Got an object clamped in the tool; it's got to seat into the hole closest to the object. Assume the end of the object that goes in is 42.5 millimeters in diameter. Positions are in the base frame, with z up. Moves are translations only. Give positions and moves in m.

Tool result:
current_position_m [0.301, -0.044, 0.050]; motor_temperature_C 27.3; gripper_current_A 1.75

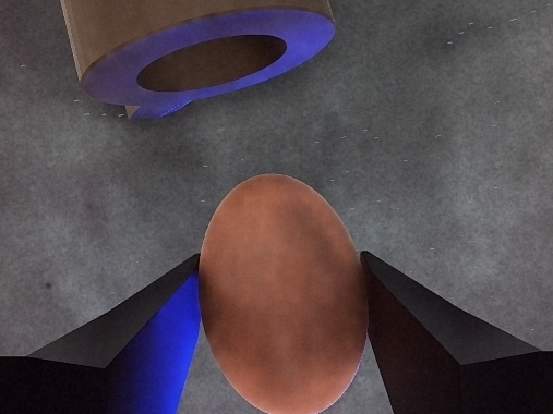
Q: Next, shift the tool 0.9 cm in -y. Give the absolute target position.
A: [0.301, -0.053, 0.050]
